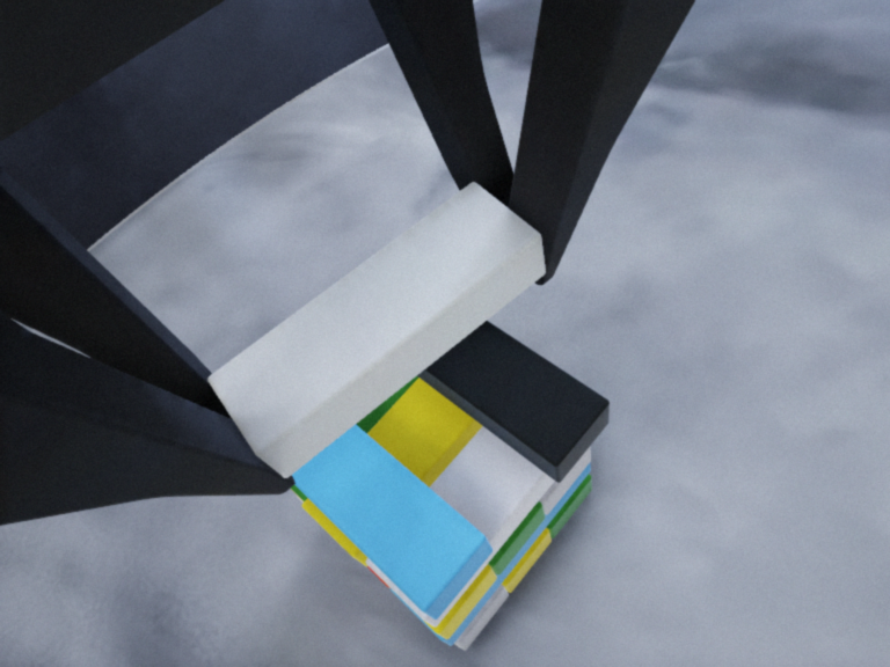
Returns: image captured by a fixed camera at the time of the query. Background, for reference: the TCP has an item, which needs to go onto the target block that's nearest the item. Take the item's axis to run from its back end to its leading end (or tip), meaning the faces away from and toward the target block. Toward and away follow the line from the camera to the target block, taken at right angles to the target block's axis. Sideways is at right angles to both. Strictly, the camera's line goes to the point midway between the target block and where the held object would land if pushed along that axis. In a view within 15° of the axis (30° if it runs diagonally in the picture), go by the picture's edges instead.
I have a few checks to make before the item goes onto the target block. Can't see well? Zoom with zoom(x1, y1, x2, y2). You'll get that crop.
zoom(150, 80, 660, 590)
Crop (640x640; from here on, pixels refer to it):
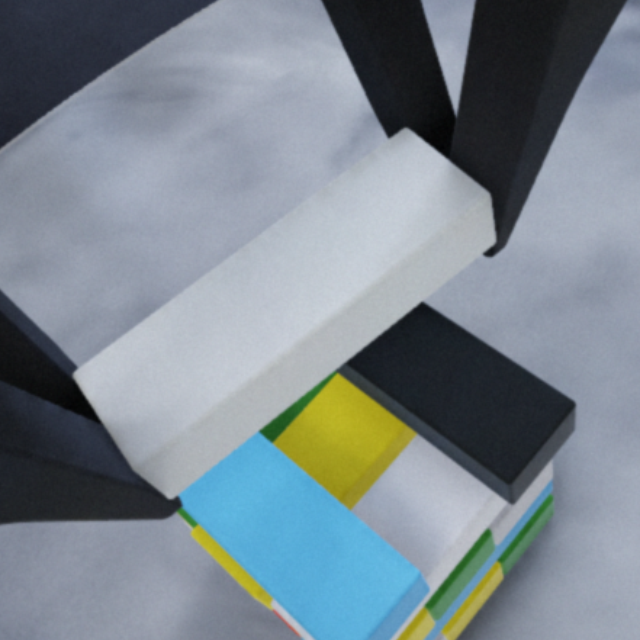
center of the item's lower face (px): [305, 325]
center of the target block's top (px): [335, 435]
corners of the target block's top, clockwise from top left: [335, 371], [406, 425], [334, 506], [265, 445]
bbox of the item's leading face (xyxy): [109, 176, 498, 502]
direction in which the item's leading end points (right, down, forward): [0.20, 0.51, 0.84]
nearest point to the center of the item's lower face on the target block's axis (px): [265, 320]
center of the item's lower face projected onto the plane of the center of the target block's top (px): [366, 440]

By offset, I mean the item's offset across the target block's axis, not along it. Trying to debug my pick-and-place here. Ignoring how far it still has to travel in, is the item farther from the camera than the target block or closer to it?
Closer

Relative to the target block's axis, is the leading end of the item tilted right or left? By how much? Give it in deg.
0.0 deg

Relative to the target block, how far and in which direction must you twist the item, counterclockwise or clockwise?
Twist it 9.2° counterclockwise.
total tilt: 0.0 deg
